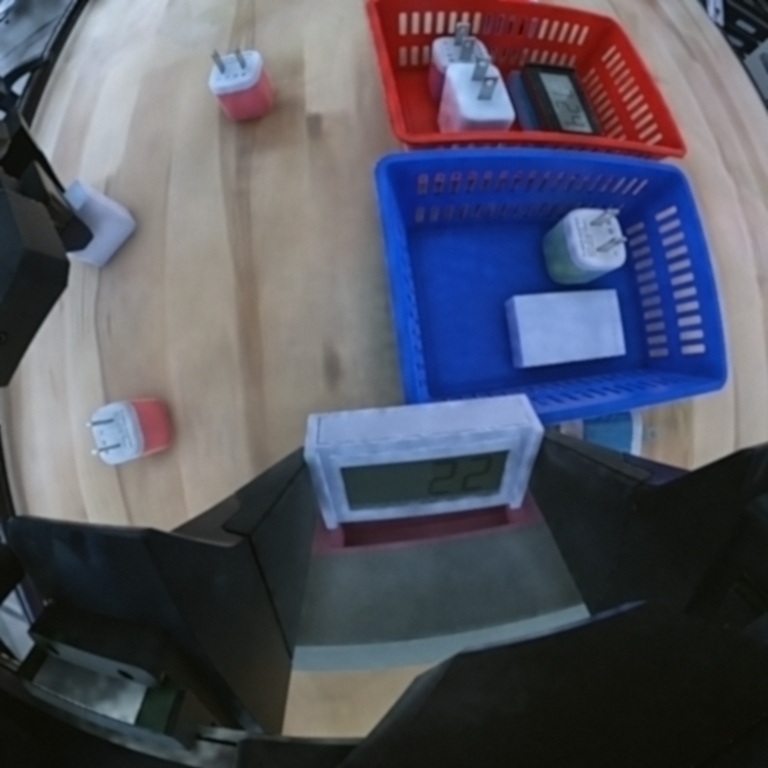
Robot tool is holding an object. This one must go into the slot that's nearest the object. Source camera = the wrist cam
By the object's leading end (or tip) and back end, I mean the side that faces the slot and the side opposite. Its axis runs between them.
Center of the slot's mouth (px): (426, 513)
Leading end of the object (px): (423, 501)
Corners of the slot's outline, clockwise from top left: (332, 502), (510, 477), (527, 520), (330, 548)
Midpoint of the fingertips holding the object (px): (421, 459)
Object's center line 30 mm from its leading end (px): (424, 432)
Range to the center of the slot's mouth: 12.9 cm
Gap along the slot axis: 10 mm
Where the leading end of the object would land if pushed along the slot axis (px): (424, 520)
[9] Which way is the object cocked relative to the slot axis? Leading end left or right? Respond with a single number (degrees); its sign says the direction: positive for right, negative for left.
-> -4
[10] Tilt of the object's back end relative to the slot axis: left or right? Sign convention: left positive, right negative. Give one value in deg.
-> -4
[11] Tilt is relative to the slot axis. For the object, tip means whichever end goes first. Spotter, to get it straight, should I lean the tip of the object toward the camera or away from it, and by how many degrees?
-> Toward the camera, 5°
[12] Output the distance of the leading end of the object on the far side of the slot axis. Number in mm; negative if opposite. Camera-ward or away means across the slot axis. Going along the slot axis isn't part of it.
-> -3
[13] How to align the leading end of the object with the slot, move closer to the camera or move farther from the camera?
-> Farther
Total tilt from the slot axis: 6°
